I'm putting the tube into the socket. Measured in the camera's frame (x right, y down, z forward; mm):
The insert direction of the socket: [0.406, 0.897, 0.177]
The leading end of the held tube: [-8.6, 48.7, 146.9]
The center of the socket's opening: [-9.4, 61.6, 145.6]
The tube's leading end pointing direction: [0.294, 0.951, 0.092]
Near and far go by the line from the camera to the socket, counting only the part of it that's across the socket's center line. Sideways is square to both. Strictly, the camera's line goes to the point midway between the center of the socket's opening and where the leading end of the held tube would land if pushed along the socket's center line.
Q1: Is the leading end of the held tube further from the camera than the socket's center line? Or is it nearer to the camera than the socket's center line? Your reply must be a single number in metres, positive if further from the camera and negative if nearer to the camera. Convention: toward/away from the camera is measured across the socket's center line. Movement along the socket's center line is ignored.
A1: +0.0020
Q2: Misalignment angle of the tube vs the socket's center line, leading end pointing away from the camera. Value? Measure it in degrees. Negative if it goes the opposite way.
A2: -3
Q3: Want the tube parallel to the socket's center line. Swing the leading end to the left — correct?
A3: No
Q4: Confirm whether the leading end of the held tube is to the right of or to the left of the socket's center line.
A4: Right
